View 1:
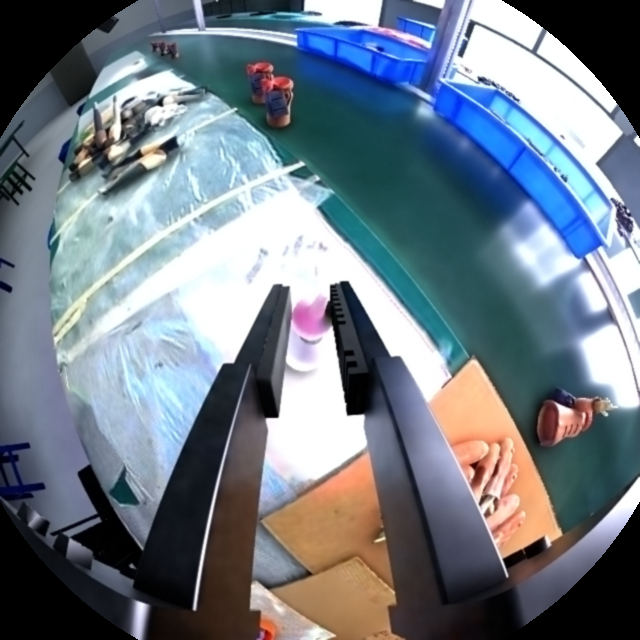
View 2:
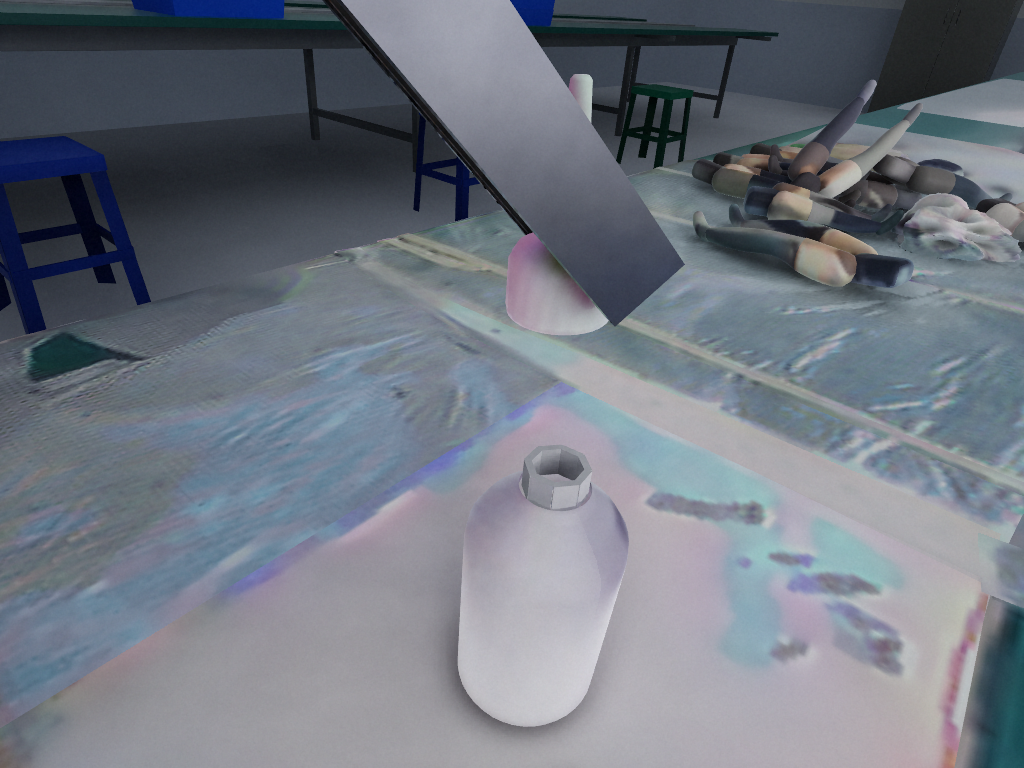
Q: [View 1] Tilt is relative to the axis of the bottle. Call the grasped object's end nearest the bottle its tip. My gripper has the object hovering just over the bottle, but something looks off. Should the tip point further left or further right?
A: Further right.

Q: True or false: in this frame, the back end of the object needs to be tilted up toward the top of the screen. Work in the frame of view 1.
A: True

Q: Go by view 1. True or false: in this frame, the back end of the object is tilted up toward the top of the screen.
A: False

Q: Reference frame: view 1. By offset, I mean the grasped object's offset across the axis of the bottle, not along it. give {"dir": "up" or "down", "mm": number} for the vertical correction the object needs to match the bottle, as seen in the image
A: {"dir": "up", "mm": 3.5}
